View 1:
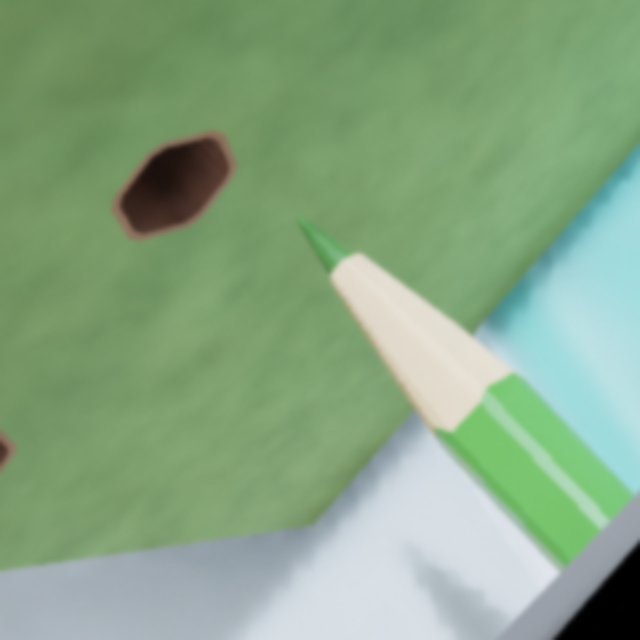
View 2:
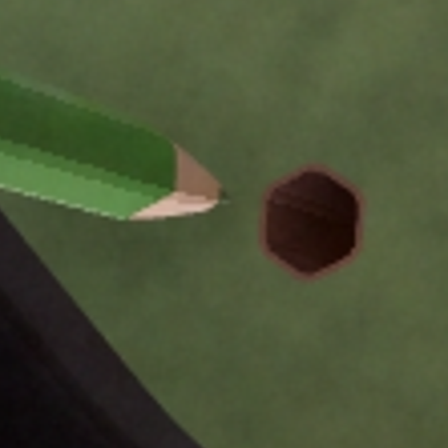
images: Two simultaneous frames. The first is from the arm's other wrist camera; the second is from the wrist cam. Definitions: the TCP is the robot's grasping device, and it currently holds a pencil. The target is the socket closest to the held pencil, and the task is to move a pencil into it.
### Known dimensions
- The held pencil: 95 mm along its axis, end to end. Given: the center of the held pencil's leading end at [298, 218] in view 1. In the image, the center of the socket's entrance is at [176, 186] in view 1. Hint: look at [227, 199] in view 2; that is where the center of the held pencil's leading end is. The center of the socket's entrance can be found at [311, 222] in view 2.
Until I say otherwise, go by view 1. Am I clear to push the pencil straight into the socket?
No. Move the pencil 4.8 mm to the left and 1.8 mm toward the viewer. Then guide it straight in.
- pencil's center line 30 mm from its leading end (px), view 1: [576, 511]
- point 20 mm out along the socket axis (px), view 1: [364, 381]
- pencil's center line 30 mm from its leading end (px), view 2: [71, 149]
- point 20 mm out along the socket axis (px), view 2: [221, 193]
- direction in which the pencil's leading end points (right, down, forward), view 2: [0.42, 0.16, 0.89]
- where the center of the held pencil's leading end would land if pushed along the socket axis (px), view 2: [258, 209]
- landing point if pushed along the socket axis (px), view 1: [236, 153]
